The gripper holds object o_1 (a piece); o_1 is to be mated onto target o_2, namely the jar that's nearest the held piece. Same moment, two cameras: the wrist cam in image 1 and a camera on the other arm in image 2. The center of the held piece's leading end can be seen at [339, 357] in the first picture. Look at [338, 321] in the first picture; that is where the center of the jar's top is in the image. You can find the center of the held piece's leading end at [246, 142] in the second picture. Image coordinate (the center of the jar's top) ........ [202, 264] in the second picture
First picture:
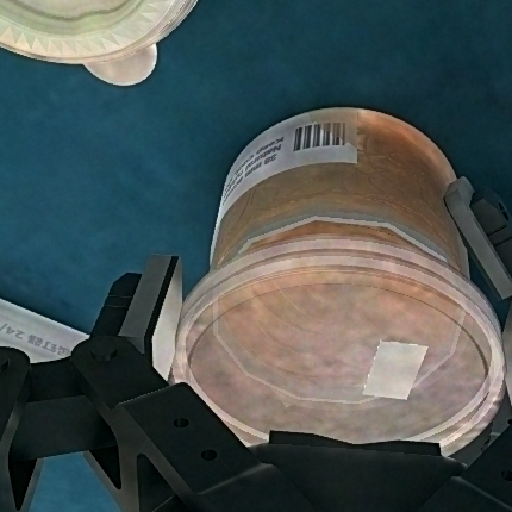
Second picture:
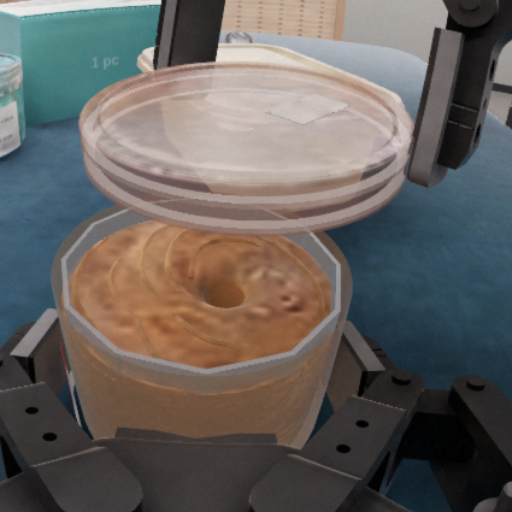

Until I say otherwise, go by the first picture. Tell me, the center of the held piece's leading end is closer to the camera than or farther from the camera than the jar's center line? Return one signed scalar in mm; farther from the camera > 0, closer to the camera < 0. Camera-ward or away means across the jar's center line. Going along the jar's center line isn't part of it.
-16.2
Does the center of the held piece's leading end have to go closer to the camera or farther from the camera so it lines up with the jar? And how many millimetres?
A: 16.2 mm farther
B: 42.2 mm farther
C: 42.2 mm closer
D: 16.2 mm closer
A
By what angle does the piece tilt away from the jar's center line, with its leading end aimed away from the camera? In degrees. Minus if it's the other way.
-4
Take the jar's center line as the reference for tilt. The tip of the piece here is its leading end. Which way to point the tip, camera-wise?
Away from the camera.
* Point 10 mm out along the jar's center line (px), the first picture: [337, 343]
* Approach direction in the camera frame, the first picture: [-0.01, -0.71, 0.70]
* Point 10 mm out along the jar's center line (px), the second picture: [203, 233]
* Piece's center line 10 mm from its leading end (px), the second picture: [247, 107]
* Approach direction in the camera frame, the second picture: [-0.02, 0.89, 0.46]
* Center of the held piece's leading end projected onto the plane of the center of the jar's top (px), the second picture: [237, 240]
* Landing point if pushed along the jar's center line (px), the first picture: [341, 281]
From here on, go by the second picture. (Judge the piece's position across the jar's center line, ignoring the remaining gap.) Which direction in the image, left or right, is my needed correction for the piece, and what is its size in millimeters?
Left, 9.7 mm
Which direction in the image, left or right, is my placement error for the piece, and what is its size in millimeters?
Right, 9.7 mm
